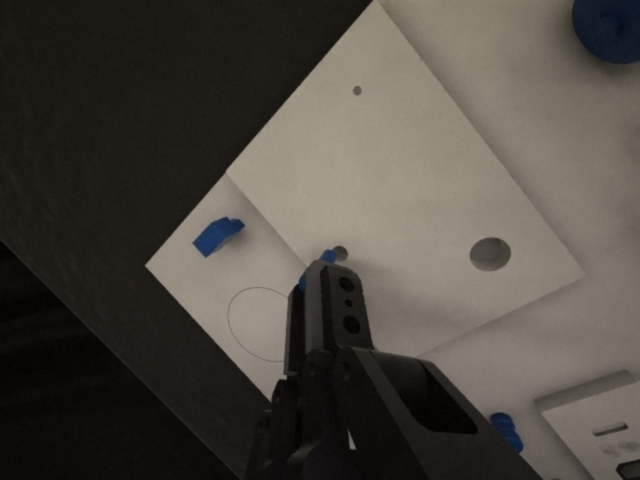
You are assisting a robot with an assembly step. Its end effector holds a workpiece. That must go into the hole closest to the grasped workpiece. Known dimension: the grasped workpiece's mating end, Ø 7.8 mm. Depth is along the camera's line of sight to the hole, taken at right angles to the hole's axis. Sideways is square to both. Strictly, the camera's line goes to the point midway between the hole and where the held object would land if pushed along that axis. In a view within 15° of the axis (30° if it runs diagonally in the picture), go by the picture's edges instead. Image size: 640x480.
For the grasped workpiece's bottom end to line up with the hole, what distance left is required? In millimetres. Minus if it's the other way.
-3.9
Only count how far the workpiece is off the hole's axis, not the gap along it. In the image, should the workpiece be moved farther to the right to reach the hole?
Yes
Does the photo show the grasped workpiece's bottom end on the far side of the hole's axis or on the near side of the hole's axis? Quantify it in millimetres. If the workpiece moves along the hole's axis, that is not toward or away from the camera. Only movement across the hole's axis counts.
Near side, 0.5 mm
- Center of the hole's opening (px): (339, 253)
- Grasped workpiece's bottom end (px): (330, 255)
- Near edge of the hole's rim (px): (343, 247)
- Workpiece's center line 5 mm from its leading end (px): (327, 260)
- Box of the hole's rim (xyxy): [331, 246, 347, 261]
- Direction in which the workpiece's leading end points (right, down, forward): [0.33, -0.45, 0.83]
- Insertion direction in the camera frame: [0.25, -0.31, 0.92]
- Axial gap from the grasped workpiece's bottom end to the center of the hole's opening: 9.1 mm
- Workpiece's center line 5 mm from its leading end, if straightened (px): (327, 259)
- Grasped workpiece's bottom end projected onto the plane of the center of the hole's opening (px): (333, 249)
